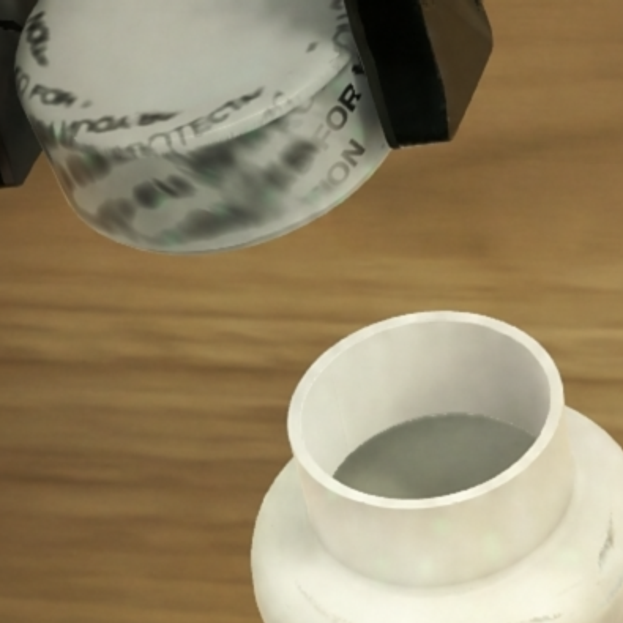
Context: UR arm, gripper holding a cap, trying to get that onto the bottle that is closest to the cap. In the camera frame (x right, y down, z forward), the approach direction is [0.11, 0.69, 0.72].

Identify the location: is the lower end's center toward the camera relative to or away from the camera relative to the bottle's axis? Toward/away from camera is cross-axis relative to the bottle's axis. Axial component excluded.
Toward
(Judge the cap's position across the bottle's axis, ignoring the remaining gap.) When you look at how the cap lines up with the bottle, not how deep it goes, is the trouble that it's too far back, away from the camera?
No
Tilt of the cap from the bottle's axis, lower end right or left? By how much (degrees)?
8 deg right
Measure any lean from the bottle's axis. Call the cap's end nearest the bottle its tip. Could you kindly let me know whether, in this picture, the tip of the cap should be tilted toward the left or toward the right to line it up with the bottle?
The tip should be tilted toward the left.
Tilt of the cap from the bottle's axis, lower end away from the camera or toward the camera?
Toward
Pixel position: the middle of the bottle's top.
(424, 407)
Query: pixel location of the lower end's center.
(239, 134)
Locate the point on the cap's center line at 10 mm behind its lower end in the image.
(210, 64)
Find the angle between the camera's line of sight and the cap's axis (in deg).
52
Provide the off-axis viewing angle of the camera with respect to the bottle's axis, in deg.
46
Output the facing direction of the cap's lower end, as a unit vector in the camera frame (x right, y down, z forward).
[0.26, 0.69, 0.68]
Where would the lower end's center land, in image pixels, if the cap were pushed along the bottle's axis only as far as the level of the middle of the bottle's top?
(306, 444)
